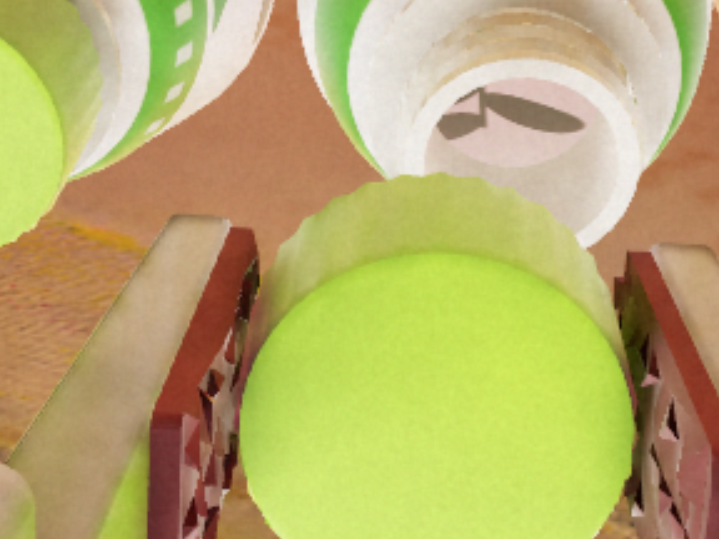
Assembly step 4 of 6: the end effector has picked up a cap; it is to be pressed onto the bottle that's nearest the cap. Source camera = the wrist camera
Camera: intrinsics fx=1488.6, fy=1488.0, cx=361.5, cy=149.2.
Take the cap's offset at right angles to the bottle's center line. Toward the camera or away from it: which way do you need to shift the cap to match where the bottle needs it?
Away
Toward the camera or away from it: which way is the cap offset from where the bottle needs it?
Toward
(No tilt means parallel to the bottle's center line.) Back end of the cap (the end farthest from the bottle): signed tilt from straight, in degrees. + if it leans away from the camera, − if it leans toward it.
-10°
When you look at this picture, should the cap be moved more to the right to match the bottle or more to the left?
right
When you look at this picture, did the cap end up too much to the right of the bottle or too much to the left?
left
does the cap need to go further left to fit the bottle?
no
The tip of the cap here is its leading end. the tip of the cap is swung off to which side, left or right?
left
